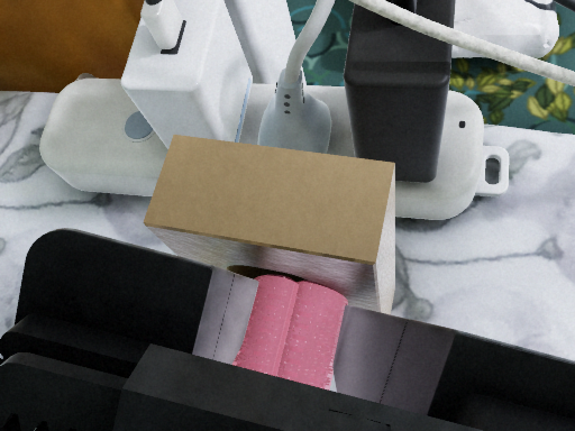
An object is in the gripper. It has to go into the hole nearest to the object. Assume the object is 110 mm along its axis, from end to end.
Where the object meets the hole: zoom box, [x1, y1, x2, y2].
[190, 190, 430, 430]
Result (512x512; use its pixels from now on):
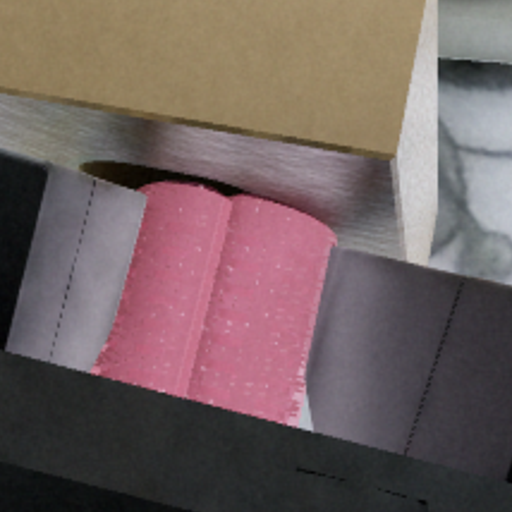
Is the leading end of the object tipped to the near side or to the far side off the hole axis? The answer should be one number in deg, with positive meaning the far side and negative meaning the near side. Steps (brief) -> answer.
If it were straight, the object would be seen about 77° from end-on
It's seen about 76° from end-on
Its tail end leans 77 - 76 = 1° to the near side, so its leading end points to the far side
Answer: +1
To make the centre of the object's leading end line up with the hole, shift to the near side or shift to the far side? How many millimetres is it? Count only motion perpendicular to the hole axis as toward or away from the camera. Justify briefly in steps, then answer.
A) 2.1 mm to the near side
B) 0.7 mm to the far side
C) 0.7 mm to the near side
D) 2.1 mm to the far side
Leading end at (237, 212), hole at (180, 197)
Gap along the axis ≈ 0.5 mm
Pushed straight in, it lands at (238, 208)
Its miss has a component of 3.6 px to the near side
Scale that way ≈ 1.73 px/mm
Offset = 3.6 / 1.73 = 2.1 mm
Answer: D
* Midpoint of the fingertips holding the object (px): (242, 251)
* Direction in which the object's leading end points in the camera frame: [0.24, -0.90, 0.36]
